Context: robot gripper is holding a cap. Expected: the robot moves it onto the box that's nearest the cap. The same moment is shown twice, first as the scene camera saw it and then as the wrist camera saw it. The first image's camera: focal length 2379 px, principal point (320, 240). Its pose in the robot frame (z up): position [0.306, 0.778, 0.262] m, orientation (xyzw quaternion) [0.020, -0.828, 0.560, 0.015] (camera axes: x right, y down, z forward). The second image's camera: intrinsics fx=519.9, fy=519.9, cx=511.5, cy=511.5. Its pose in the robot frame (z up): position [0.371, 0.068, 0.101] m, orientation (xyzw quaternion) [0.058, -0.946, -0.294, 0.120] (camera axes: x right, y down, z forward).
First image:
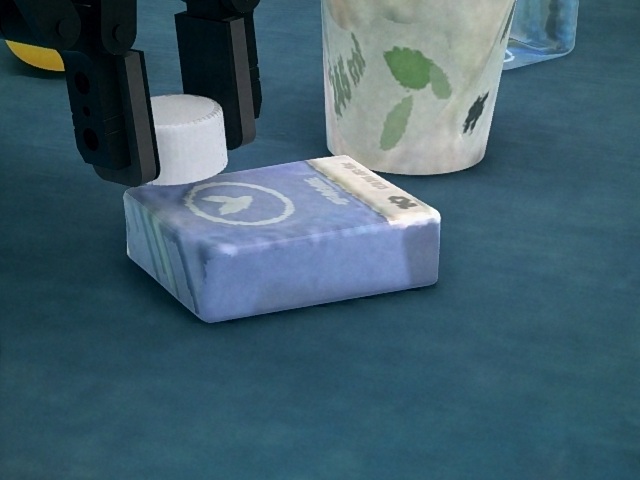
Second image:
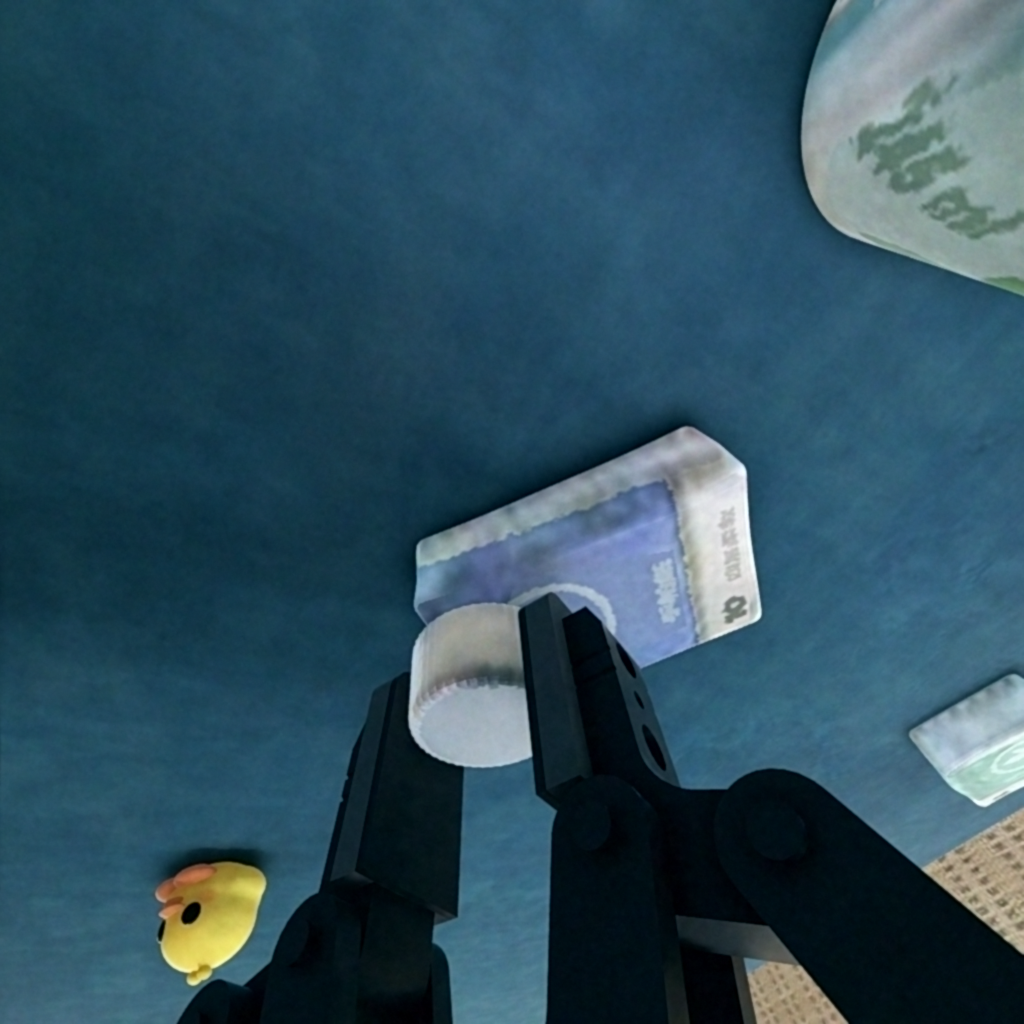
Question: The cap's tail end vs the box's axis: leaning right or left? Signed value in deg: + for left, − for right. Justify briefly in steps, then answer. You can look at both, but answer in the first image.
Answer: Leading end at (174, 166)
10 mm back along its center line: (171, 133)
If it were straight, that would be at (175, 132)
The difference has a component of 3.9 px left
At about 3.6 px/mm, that's 3.9 / 3.6 = 1.1 mm
Its tail end leans asin(1.1 / 10) = 6° that way, so its leading end points right
Final answer: 6
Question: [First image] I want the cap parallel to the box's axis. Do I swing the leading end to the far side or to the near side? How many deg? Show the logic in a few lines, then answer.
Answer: If it were straight, the cap would be seen about 70° from end-on
It's seen about 70° from end-on
Its tail end leans 70 - 70 = 0°
Final answer: 0°
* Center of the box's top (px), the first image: (280, 198)
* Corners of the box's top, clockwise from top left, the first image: (119, 186), (347, 151), (441, 210), (204, 250)
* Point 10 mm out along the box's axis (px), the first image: (281, 165)
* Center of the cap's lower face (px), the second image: (485, 653)
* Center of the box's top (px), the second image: (605, 618)
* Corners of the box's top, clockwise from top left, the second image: (409, 612), (749, 470), (763, 623), (498, 729)
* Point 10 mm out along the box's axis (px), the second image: (621, 652)
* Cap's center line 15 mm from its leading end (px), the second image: (489, 718)
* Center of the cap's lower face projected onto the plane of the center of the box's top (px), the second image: (480, 623)
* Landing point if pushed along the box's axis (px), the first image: (174, 194)
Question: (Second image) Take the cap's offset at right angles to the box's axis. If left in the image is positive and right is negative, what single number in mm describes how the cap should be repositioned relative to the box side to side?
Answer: -27.5 mm
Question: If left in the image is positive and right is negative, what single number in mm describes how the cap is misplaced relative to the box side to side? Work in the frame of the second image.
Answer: +27.5 mm
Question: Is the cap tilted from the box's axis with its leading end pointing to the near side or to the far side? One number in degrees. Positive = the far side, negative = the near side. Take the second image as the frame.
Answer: 2
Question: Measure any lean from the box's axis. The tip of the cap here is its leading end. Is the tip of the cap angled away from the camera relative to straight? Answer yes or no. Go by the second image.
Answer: yes
